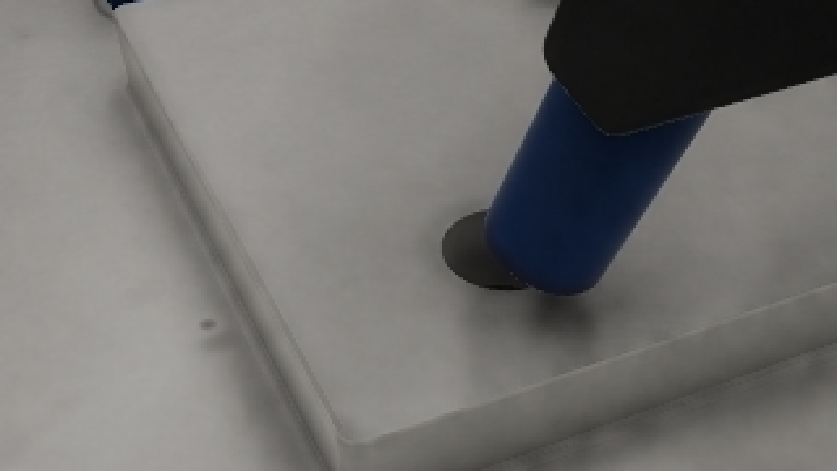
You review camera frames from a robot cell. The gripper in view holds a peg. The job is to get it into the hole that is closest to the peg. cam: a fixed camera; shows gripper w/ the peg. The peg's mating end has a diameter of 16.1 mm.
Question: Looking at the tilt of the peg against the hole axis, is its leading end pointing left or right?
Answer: Left
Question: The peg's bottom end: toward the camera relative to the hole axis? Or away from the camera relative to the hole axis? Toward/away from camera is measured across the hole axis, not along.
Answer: Toward
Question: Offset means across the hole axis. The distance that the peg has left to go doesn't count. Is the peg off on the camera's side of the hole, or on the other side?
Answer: the camera's side
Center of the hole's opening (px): (505, 247)
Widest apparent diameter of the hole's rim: 127 px
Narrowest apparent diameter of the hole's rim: 81 px
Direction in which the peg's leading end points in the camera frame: [-0.37, 0.49, 0.79]
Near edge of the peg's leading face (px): (539, 294)
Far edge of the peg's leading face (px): (547, 202)
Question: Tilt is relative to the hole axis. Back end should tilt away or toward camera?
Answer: away
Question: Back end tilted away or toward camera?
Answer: toward
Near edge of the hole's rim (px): (501, 289)
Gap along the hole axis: 7 mm
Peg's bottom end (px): (543, 246)
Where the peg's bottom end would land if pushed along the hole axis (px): (539, 292)
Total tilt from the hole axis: 20 degrees
